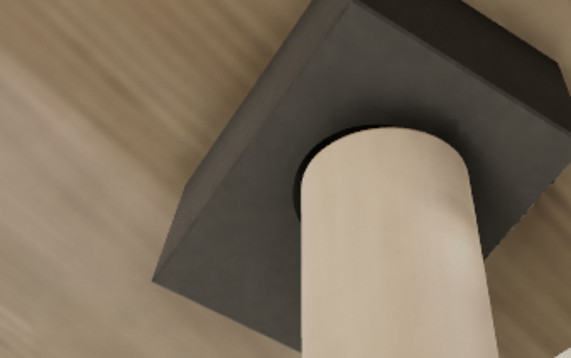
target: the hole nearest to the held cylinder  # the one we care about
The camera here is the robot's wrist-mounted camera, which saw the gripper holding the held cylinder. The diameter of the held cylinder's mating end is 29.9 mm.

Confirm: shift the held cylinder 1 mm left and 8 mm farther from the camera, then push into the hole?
No. Tilt the held cylinder's back end 5° left and 16° closer to the camera, pivoting on its leading end. Then make that move, and guide it straight in.
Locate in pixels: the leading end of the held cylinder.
(385, 182)
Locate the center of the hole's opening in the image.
(377, 196)
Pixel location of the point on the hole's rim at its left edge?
(292, 196)
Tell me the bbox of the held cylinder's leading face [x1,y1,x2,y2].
[301, 125, 467, 233]
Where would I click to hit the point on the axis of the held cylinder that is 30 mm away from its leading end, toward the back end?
(399, 329)
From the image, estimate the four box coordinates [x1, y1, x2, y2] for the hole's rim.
[292, 125, 460, 262]
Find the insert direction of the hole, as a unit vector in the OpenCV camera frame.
[-0.04, -0.46, 0.89]
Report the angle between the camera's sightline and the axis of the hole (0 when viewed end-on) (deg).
34°
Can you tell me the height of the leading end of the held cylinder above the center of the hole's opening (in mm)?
8 mm
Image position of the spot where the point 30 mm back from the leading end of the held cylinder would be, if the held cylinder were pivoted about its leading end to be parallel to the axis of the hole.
(384, 293)
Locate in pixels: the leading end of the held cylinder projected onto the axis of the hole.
(376, 221)
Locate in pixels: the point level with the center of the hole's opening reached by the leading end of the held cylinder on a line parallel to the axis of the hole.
(385, 159)
